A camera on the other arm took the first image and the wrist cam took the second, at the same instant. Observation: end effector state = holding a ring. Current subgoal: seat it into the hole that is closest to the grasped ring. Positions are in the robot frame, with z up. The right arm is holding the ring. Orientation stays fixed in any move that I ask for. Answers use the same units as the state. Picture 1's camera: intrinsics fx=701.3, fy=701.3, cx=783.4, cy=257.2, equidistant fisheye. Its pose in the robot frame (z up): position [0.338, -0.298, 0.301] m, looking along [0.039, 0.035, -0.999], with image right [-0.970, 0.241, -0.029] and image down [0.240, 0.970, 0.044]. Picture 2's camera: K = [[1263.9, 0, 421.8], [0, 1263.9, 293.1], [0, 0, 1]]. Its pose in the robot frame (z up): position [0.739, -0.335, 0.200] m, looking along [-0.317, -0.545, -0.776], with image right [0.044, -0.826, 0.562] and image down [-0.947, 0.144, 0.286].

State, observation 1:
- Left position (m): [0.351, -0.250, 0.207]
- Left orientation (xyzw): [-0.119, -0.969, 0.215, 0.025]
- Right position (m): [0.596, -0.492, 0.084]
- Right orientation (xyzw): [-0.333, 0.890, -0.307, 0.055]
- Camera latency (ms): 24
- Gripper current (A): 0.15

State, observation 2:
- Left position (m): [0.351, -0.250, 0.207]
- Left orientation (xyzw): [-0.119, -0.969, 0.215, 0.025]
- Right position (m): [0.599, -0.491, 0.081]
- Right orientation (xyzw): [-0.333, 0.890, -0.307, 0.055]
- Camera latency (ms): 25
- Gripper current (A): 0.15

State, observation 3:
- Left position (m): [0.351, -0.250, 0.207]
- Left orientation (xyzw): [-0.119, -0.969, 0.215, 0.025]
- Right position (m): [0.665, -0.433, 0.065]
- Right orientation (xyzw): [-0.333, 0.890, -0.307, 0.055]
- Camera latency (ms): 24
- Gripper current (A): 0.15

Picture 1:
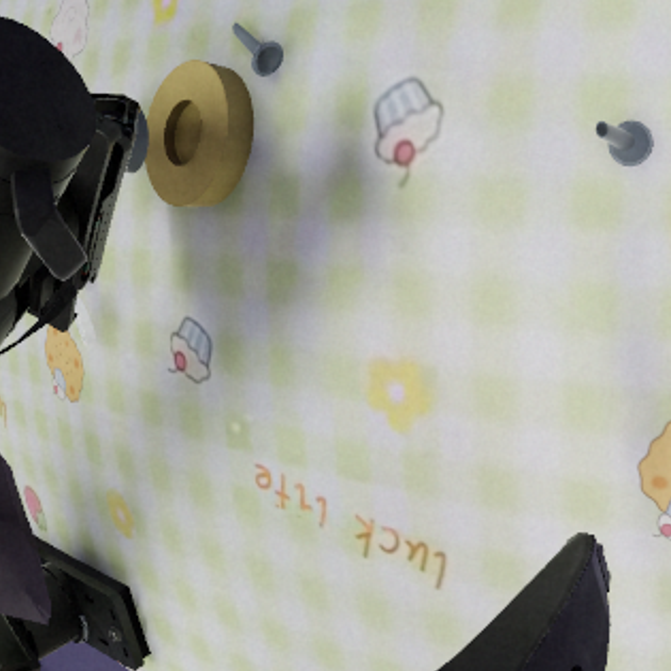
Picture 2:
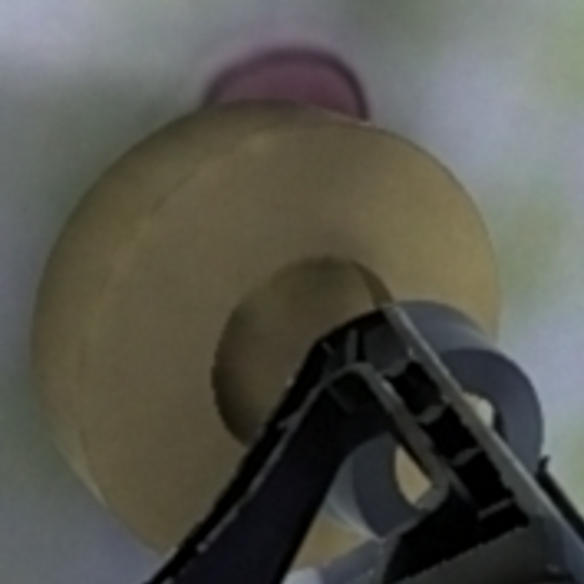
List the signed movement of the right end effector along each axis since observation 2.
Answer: [0.066, 0.058, -0.016]
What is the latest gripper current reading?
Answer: 0.15 A
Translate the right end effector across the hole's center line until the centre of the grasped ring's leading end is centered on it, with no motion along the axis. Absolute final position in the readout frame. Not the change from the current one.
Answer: [0.660, -0.438, 0.065]
